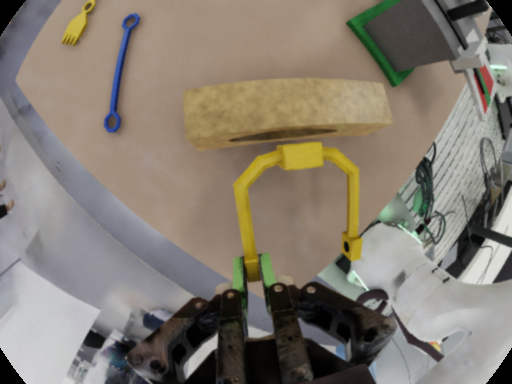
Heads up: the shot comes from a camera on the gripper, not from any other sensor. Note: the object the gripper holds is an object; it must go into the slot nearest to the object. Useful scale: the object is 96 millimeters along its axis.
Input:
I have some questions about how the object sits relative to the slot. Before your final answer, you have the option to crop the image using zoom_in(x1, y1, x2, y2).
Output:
zoom_in(160, 50, 470, 360)
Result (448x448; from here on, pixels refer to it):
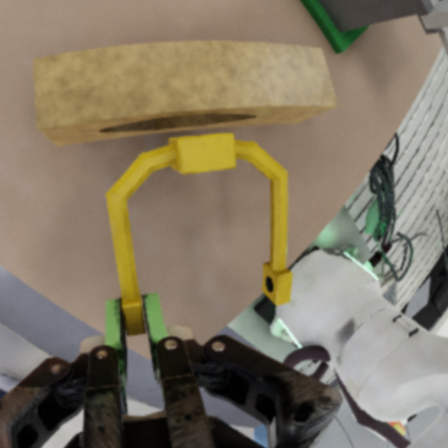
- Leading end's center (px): [199, 135]
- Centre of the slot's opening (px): [181, 122]
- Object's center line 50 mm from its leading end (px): [207, 236]
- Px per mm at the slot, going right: 1.9
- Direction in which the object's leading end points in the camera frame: [-0.12, -0.97, -0.22]
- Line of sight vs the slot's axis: 76°
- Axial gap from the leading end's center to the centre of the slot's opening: 10.5 mm
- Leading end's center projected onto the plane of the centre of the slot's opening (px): [195, 114]
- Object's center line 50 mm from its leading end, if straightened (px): [213, 241]
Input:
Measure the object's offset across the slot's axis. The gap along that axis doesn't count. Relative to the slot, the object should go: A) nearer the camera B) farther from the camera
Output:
B
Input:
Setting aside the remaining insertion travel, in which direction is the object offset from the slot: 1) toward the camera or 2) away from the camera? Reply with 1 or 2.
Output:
1
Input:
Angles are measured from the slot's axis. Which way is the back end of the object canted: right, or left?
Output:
It's canted left.
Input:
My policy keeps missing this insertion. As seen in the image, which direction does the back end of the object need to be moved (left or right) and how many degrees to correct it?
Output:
Right, 3 degrees
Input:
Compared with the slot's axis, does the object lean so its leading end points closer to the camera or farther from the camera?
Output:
Closer
